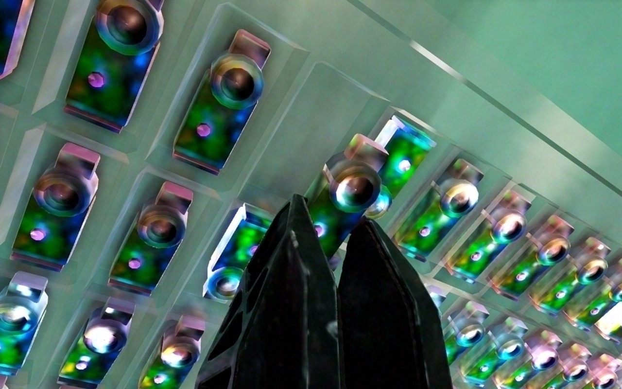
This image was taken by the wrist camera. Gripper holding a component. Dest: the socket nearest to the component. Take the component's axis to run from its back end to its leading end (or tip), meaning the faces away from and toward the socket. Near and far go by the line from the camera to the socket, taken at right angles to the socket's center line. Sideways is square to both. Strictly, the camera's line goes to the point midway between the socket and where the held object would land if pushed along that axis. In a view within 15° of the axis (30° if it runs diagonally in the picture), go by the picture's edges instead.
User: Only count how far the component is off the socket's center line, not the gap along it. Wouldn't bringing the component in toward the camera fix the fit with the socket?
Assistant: Yes
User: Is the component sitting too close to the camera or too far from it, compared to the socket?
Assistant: Too far
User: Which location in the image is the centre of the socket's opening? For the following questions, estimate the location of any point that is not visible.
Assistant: [311, 151]
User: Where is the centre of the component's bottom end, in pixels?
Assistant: [331, 194]
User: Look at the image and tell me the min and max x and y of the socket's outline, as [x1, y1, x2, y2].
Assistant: [236, 57, 391, 226]
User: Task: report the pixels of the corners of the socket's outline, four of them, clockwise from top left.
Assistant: [319, 57], [391, 102], [305, 226], [236, 198]
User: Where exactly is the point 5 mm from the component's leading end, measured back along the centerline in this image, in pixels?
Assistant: [336, 205]
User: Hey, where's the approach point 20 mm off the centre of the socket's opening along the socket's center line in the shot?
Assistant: [330, 190]
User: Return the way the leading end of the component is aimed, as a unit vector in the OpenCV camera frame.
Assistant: [-0.20, -0.50, 0.84]
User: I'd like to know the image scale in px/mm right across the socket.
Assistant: 4.0
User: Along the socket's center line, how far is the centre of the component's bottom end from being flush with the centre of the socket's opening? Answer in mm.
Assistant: 10.0 mm
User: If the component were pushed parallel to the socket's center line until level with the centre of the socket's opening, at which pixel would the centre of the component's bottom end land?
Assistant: [322, 175]
